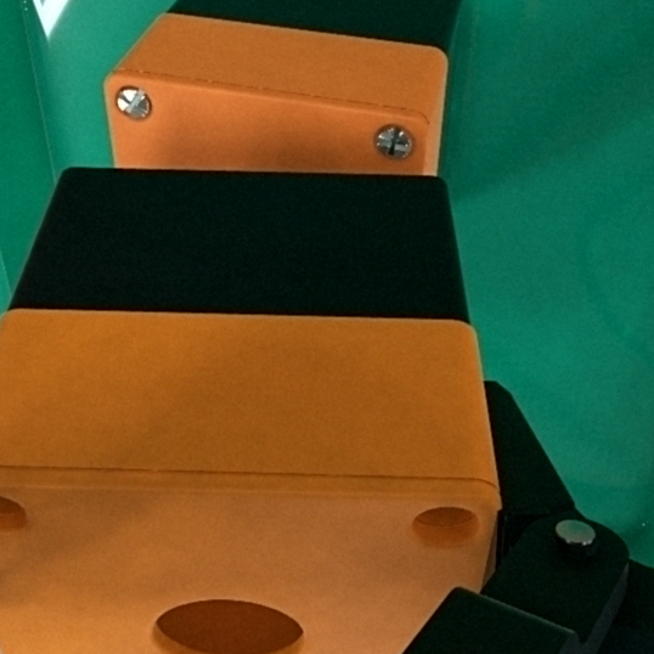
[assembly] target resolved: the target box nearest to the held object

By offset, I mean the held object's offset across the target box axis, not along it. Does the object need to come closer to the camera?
No.
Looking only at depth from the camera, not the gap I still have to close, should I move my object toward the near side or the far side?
Toward the far side.
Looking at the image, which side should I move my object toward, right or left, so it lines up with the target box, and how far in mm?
Left, 5.4 mm
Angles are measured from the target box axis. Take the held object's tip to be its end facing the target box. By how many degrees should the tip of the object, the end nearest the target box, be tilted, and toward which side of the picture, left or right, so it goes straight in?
13° to the right
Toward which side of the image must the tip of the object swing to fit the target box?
Right
